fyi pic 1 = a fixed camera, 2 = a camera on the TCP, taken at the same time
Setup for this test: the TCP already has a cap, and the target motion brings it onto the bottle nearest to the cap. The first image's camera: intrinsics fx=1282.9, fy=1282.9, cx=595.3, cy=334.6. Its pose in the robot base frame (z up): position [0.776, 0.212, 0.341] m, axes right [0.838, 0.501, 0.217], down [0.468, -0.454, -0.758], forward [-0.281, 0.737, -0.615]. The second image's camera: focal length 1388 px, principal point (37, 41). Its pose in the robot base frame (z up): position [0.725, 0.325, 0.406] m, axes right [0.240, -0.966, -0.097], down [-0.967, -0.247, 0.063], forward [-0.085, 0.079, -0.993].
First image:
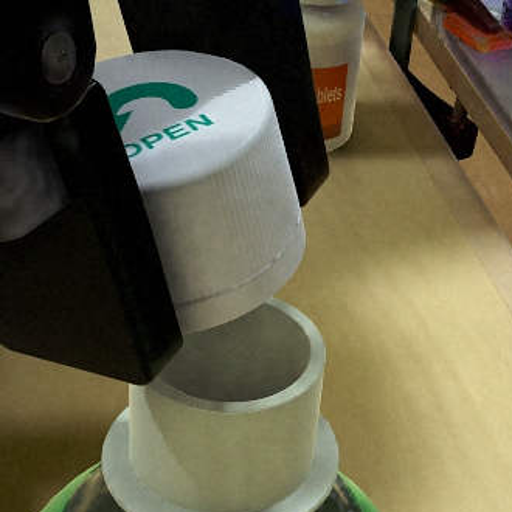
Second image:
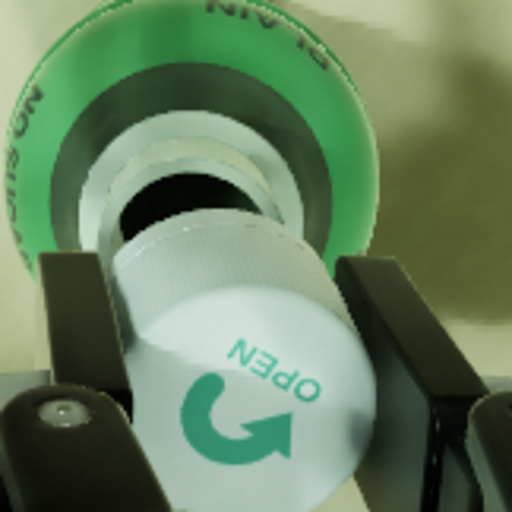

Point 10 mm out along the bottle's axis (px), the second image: (193, 269)
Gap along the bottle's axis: 14.3 mm
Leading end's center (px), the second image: (212, 326)
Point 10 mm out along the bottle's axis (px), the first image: (232, 288)
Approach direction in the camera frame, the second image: [0.10, -0.06, 0.99]
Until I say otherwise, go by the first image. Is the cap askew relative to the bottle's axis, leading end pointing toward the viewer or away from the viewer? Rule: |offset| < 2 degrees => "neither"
neither
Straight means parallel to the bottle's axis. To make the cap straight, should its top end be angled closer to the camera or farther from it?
It should be angled farther from the camera.
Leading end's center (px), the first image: (182, 254)
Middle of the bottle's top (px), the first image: (229, 346)
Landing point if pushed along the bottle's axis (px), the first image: (180, 340)
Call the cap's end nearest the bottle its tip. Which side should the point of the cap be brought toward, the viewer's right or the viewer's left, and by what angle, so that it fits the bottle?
The viewer's left, 13.8°
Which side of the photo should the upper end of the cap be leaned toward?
The right.
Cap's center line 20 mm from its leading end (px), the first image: (141, 119)
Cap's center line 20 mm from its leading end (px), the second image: (242, 411)
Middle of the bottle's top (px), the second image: (192, 252)
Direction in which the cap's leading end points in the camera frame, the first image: [0.01, 0.73, 0.69]
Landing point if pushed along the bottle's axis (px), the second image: (209, 296)
